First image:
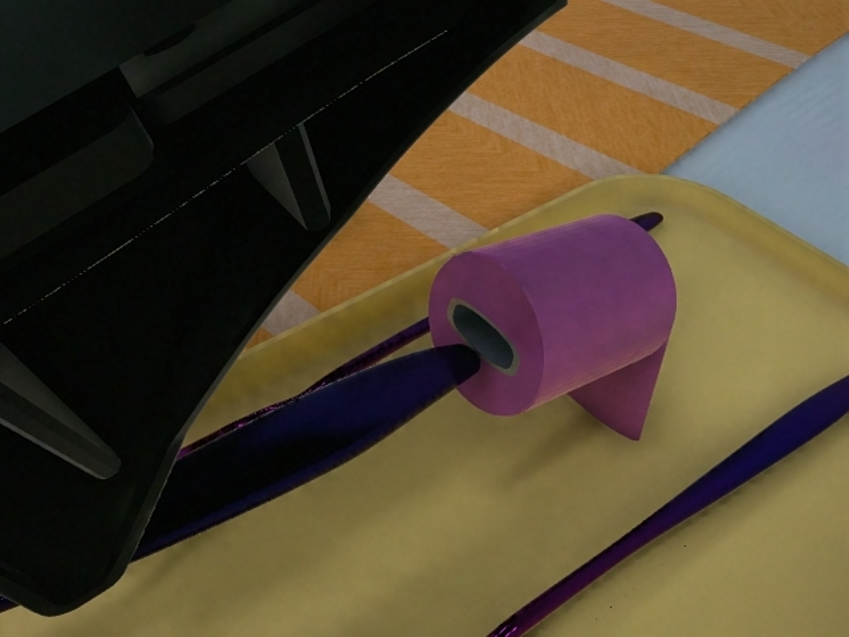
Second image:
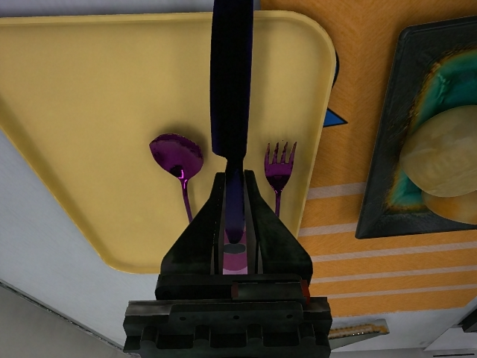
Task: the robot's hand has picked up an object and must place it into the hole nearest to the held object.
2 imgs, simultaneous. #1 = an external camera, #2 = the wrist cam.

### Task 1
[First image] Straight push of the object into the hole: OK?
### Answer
No. Swing the object's back end 5° up in the image and 8° closer to the camera, pivoting on its leading end. Move the object 3.1 mm up in the image and 3.6 mm closer to the camera. Then push it straight in.
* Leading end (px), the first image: (476,353)
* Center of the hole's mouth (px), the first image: (482,336)
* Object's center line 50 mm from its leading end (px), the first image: (271,453)
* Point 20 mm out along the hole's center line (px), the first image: (409,362)
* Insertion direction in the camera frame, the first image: [0.77, -0.25, 0.58]
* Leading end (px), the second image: (233,242)
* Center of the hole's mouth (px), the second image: (234,248)
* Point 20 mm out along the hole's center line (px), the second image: (233,241)
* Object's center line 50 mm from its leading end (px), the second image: (233,211)
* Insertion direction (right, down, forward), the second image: [0.02, 0.48, 0.88]
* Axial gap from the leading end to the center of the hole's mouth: 0.3 mm
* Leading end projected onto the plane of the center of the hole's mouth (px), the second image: (233,242)
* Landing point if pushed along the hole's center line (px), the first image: (477,353)
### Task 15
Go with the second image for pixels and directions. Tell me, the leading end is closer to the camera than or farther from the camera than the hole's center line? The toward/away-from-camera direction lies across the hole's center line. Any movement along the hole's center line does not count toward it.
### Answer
Farther
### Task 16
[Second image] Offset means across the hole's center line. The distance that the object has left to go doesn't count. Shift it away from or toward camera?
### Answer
Toward
